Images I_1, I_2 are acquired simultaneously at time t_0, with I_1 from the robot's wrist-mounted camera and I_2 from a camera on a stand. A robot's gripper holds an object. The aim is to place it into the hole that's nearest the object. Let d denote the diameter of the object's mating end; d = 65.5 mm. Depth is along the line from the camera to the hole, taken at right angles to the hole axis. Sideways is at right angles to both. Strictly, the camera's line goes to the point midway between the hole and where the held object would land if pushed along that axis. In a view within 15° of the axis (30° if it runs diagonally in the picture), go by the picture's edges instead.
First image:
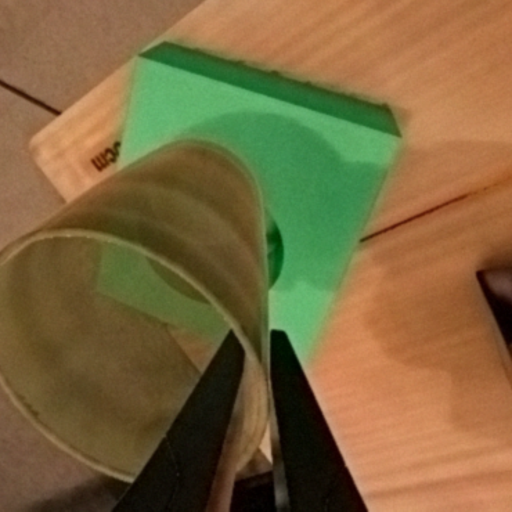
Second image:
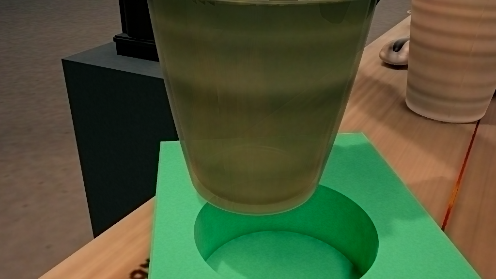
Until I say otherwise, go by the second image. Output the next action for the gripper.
Shift the object 13.4 mm right and 25.2 mm closer to the camera. Then guide it straight in.
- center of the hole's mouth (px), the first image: [207, 242]
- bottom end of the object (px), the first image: [200, 193]
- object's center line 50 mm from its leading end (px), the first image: [156, 276]
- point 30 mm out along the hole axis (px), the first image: [186, 291]
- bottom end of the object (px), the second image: [254, 179]
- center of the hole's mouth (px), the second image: [285, 226]
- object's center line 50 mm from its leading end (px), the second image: [258, 68]
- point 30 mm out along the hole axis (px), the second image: [289, 159]
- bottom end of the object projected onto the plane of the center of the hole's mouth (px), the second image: [254, 188]
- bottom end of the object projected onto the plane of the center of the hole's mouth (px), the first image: [203, 187]
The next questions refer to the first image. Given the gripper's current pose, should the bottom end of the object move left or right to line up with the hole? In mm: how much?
right, 12.0 mm
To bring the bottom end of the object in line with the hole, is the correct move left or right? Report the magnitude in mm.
right, 12.0 mm
